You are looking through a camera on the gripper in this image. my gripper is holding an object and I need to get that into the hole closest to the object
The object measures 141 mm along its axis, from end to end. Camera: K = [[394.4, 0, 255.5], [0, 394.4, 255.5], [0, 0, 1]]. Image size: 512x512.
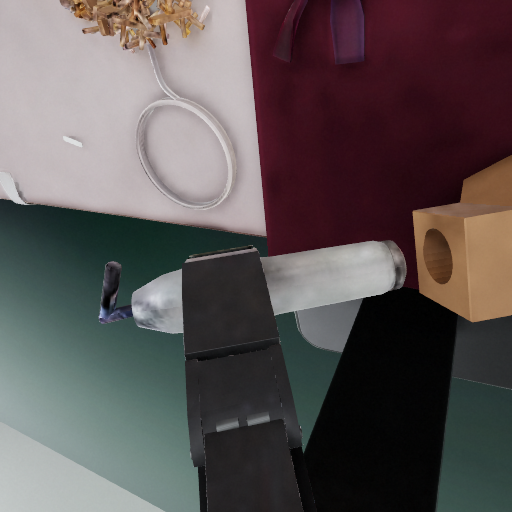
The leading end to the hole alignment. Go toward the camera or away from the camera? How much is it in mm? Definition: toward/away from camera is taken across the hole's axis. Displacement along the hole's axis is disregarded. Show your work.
Leading end at [398, 263], hole at [436, 256]
Gap along the axis ≈ 16.1 mm
Pushed straight in, it lands at [431, 257]
Its miss has a component of 5.0 px away from the camera
Scale that way ≈ 1.04 px/mm
Offset = 5.0 / 1.04 = 4.8 mm
=> toward, 4.8 mm

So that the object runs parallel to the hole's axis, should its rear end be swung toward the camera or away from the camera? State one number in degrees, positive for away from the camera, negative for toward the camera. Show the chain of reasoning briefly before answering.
If it were straight, the object would be seen about 68° from end-on
It's seen about 68° from end-on
Its rear end leans 68 - 68 = 0°
=> 0
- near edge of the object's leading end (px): [407, 261]
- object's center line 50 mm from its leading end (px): [294, 281]
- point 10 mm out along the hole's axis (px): [415, 260]
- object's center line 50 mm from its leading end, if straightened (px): [294, 281]
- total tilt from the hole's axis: 1°
